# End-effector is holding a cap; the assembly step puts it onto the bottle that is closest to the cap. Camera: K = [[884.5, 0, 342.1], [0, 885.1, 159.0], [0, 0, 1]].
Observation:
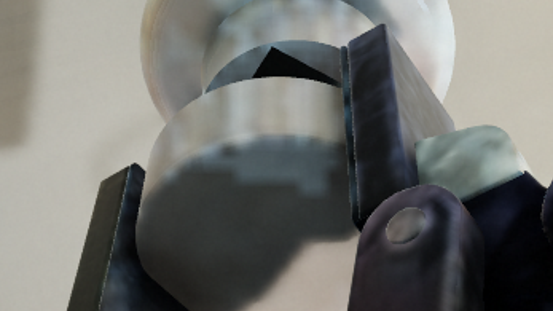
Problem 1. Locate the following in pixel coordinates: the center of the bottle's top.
x=297, y=129

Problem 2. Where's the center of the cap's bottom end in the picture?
x=280, y=187

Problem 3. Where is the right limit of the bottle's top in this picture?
x=397, y=131

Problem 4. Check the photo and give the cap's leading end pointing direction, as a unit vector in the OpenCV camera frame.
[-0.05, -0.63, 0.77]

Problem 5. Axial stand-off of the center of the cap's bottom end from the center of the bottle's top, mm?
10.2 mm

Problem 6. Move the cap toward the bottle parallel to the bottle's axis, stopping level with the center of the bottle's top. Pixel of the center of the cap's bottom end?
x=282, y=148

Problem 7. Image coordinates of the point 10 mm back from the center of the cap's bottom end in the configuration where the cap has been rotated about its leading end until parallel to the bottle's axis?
x=278, y=229

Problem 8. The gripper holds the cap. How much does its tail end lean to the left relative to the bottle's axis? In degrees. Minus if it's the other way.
-1

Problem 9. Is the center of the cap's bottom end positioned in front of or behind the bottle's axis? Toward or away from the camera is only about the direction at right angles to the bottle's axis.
Behind

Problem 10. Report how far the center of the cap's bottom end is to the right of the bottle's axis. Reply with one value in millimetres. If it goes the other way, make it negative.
-2.3

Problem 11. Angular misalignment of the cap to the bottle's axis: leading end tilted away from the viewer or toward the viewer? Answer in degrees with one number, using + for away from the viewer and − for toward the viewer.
-5

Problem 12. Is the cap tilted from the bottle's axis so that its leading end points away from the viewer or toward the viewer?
Toward
